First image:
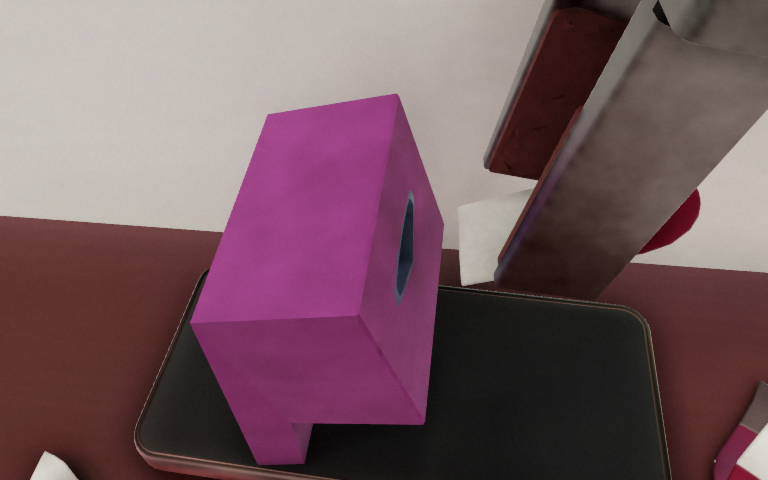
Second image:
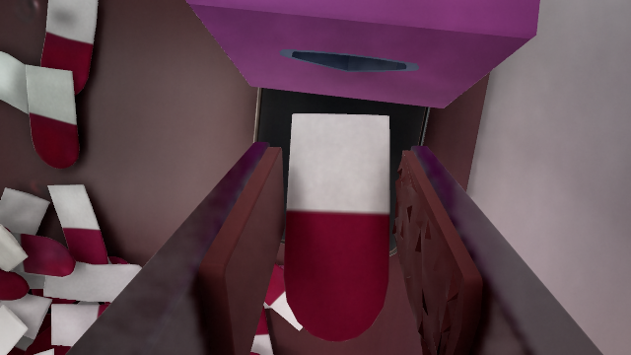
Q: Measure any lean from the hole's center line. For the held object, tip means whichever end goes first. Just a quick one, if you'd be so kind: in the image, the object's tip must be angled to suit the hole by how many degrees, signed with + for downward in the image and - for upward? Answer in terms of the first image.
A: -7°
